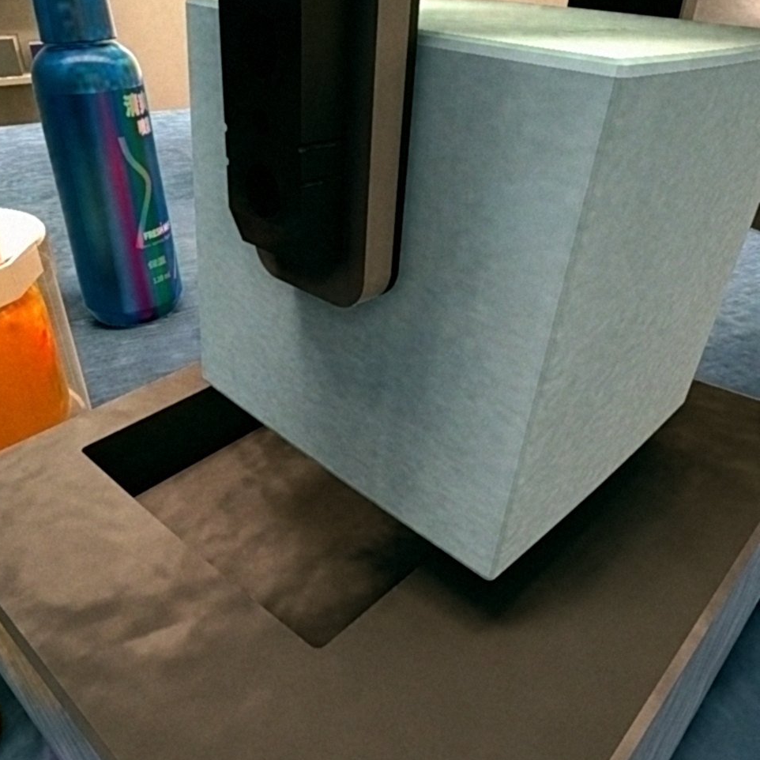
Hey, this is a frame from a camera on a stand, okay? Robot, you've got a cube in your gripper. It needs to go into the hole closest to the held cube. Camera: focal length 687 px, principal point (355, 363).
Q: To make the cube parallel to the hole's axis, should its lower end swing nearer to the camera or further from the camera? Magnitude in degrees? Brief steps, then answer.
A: Lower end at (445, 394)
50 mm back along its center line: (483, 145)
If it were straight, that would be at (452, 143)
The difference has a component of 1.4 px nearer to the camera
At about 1.45 px/mm, that's 1.4 / 1.45 = 1.0 mm
Its top leans asin(1.0 / 50) = 1° that way, so its lower end points further from the camera
=> 1 degree nearer
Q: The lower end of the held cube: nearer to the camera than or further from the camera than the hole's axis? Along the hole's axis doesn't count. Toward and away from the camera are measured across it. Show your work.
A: Lower end at (445, 394), hole at (323, 440)
Gap along the axis ≈ 12.8 mm
Pushed straight in, it lands at (443, 445)
Its miss has a component of 7.1 px nearer to the camera
Scale that way ≈ 2.74 px/mm
Offset = 7.1 / 2.74 = 2.6 mm
=> nearer
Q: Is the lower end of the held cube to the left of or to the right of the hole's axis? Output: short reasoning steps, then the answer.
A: Lower end at (445, 394), hole at (323, 440)
Gap along the axis ≈ 12.8 mm
Pushed straight in, it lands at (443, 445)
Its miss has a component of 120.1 px to the right
Scale that way ≈ 4.63 px/mm
Offset = 120.1 / 4.63 = 25.9 mm
=> right
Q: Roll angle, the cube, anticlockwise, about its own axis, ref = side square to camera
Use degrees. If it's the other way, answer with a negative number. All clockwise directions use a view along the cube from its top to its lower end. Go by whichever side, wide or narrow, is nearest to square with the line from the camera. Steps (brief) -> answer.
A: Across its lower end, its midline runs from (324, 330) to (608, 481)
Square to the camera, that would run from (275, 368) to (626, 423)
So it's rolled about 33° clockwise
=> -33
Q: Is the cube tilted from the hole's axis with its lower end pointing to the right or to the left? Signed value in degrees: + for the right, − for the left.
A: -6
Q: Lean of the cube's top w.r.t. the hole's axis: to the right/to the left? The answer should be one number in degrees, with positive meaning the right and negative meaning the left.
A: 6
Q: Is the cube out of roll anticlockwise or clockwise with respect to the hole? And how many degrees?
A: 1 degree clockwise
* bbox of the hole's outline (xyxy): [74, 329, 572, 654]
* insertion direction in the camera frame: [0.04, 0.87, 0.49]
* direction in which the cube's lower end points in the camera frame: [-0.06, 0.86, 0.51]
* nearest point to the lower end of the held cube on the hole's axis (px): (319, 390)
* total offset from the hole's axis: 26.1 mm
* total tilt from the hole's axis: 6 degrees
